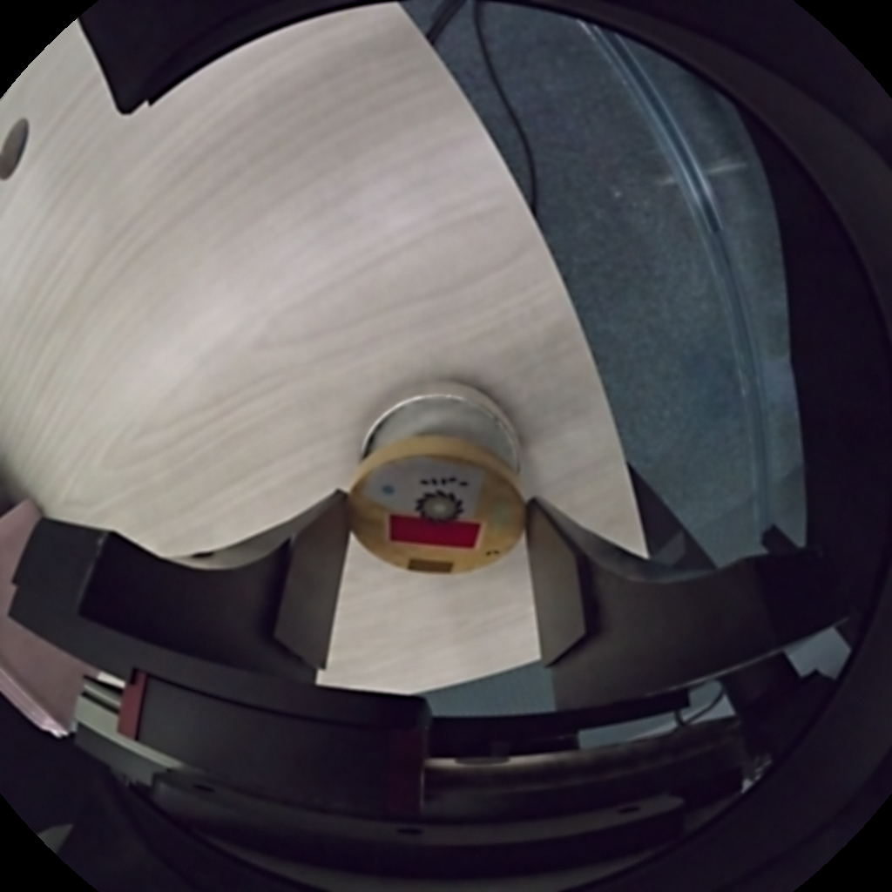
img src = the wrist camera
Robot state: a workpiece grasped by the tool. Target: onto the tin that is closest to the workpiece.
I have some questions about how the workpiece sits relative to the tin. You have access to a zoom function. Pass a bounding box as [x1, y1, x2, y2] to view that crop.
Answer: [250, 340, 580, 670]
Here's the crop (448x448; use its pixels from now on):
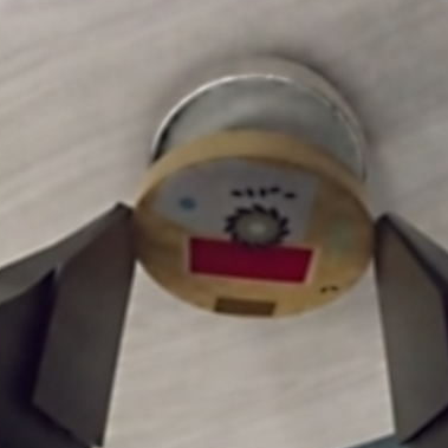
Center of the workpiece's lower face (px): (253, 227)
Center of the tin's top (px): (256, 180)
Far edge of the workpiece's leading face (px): (250, 297)
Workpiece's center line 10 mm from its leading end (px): (251, 253)
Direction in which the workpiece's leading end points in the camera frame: [0.03, -0.61, 0.79]
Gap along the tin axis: 10.9 mm
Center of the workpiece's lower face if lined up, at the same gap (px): (255, 197)
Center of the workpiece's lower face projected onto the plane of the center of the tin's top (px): (254, 208)
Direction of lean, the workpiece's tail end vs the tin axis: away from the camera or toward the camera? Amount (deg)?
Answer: Away, 14 degrees
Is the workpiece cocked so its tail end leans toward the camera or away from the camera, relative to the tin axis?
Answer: Away
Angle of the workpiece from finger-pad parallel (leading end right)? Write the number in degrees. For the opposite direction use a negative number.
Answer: 1
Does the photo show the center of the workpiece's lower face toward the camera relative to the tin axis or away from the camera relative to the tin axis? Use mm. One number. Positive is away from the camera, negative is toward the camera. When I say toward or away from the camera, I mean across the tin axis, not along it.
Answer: 9.8
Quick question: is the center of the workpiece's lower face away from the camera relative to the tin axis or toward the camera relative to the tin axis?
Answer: Away
